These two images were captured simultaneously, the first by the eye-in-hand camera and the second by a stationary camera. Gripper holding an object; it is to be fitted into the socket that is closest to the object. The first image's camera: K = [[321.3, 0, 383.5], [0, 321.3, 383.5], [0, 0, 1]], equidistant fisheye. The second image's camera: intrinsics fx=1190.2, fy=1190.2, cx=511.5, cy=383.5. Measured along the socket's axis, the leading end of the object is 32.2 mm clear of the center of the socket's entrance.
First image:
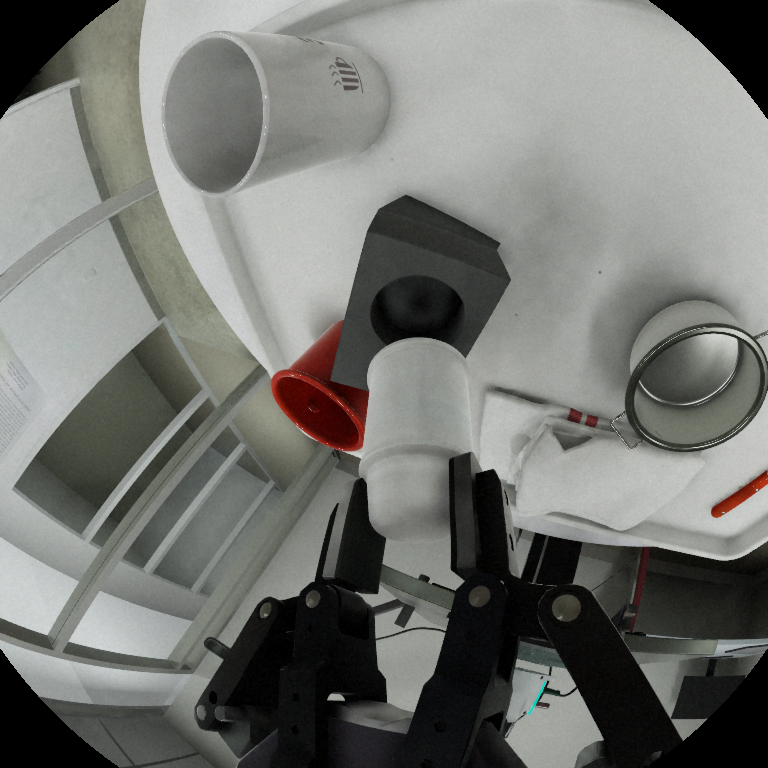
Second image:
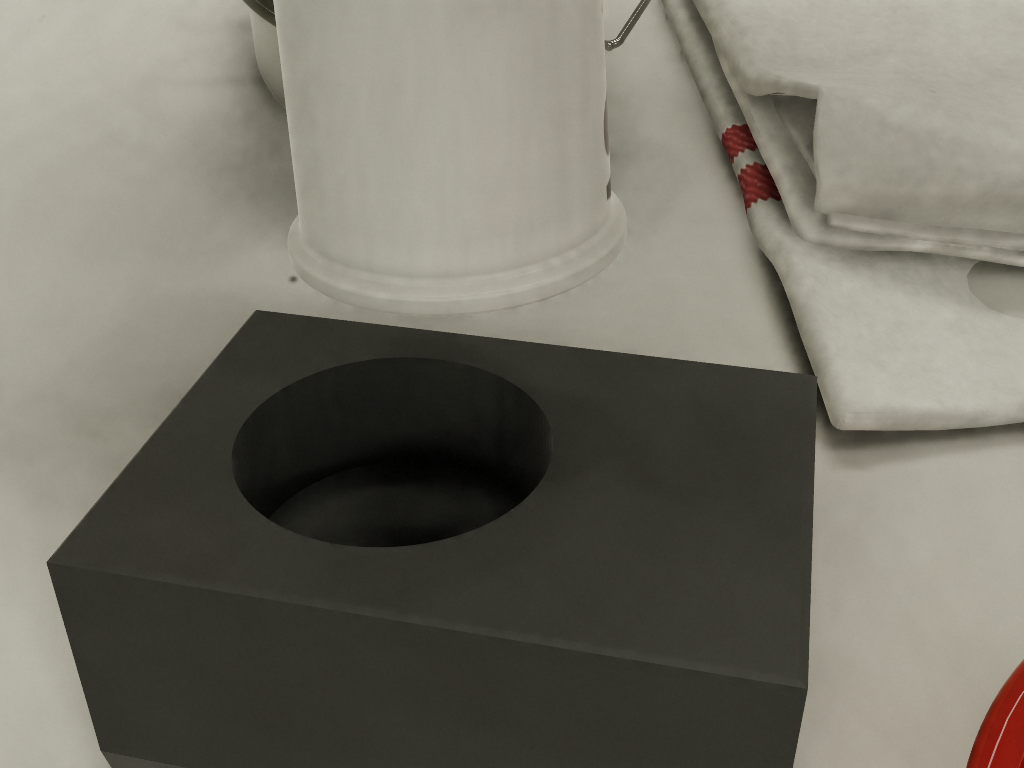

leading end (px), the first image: (419, 379)
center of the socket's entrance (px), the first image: (417, 318)
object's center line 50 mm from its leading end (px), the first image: (417, 479)
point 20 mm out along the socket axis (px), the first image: (416, 343)
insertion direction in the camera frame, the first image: [0.11, -0.71, 0.69]
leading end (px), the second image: (458, 237)
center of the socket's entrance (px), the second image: (393, 441)
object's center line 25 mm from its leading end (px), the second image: (443, 56)
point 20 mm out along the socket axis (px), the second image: (385, 326)
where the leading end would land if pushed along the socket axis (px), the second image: (464, 429)
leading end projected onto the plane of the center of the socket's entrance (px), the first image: (421, 335)
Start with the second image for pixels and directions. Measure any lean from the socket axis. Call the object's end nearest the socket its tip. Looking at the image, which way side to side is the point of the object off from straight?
Right
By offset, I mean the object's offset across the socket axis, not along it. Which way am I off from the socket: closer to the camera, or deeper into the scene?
Deeper into the scene.
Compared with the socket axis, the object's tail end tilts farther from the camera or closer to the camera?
farther
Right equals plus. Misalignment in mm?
10.7 mm
